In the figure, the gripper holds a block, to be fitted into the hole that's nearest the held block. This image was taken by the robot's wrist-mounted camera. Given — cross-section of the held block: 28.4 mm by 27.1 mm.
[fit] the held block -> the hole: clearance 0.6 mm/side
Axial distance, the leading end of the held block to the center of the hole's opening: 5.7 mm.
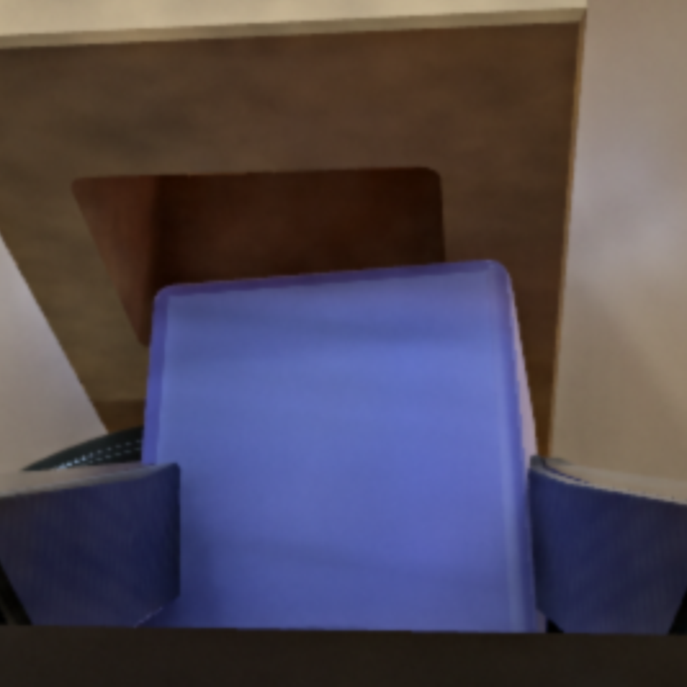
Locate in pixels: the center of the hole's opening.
(273, 268)
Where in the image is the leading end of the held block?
(355, 351)
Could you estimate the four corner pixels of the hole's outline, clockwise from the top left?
(65, 177), (440, 165), (450, 345), (141, 348)
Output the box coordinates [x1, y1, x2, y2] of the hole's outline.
[65, 165, 450, 348]
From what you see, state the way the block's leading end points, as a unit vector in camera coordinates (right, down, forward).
[0.05, -0.81, 0.58]
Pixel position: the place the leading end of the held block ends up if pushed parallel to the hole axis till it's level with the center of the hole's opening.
(355, 289)
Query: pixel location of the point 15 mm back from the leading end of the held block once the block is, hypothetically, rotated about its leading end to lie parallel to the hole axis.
(353, 529)
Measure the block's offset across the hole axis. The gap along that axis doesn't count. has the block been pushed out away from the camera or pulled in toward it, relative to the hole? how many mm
pushed out away from the camera, 3.3 mm
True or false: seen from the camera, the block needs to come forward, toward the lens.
True
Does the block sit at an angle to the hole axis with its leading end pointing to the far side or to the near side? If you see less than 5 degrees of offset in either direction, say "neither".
neither
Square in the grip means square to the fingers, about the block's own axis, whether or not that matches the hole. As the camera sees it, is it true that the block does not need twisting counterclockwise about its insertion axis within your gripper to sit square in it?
Yes
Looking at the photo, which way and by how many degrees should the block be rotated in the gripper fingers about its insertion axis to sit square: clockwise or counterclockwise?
clockwise, 9°
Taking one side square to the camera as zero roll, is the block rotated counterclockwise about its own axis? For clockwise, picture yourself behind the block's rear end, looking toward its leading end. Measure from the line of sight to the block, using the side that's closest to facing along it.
yes
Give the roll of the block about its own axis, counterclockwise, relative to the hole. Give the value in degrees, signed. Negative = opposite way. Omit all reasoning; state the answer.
5
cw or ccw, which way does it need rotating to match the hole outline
cw
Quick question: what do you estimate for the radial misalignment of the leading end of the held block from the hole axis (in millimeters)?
7.7
